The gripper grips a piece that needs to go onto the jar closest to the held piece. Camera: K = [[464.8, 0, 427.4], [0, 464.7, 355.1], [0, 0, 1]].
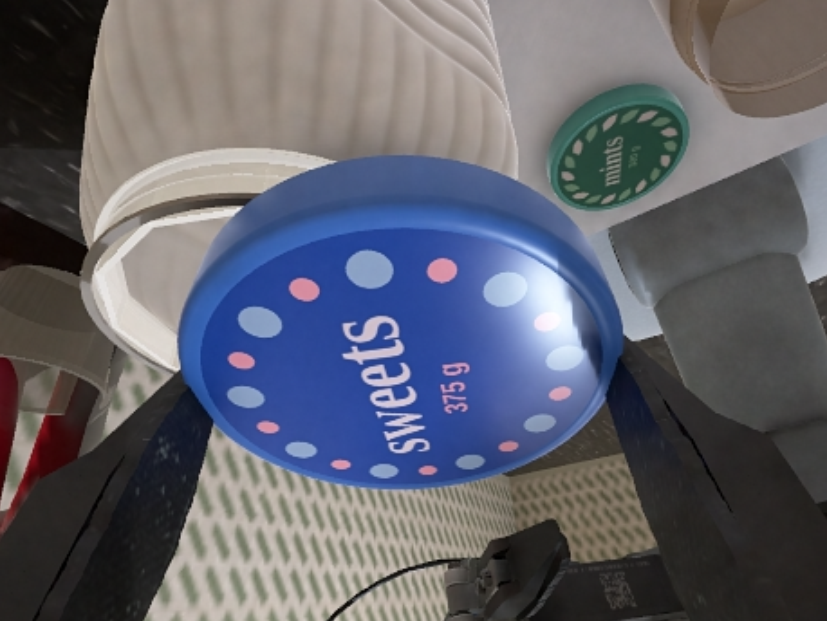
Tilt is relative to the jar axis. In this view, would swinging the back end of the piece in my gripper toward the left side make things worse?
Yes

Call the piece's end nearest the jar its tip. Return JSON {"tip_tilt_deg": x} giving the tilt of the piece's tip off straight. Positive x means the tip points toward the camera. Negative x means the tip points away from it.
{"tip_tilt_deg": -13}

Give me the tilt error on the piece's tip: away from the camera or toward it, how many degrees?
Away from the camera, 13°

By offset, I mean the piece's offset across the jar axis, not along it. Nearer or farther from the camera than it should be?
nearer

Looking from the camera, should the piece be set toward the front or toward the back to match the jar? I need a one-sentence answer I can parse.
It should be set toward the back.

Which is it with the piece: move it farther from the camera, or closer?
Move it farther from the camera, 11.2 mm.

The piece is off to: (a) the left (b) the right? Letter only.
b

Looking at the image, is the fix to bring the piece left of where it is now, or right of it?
The fix is to bring it left.
